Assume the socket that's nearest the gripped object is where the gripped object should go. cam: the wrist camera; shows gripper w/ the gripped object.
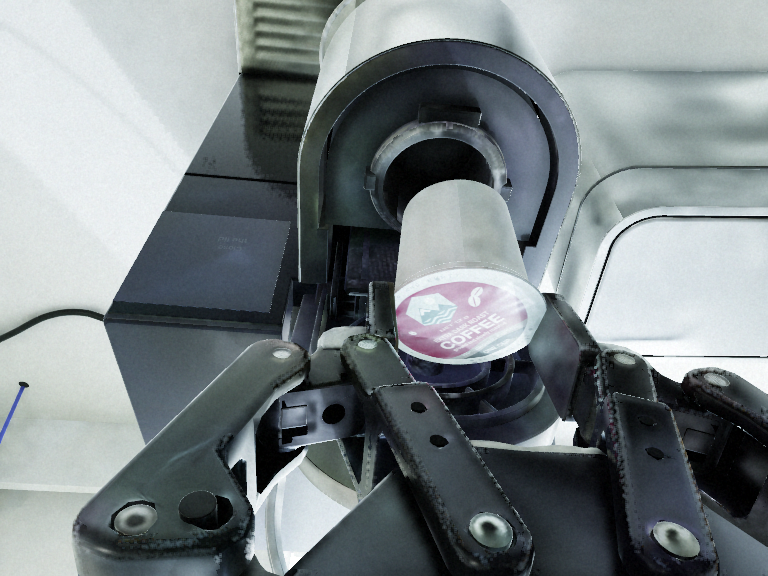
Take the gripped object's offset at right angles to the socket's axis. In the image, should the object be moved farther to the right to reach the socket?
No
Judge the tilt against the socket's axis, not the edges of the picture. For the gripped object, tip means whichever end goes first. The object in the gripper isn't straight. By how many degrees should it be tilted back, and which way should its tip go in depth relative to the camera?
9°, tip away from the camera
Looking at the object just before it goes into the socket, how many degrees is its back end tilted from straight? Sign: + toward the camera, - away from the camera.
-9°
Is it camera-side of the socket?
Yes.
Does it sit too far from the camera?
No.
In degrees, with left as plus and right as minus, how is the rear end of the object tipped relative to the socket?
+2°
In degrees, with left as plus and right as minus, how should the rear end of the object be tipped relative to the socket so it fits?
-2°
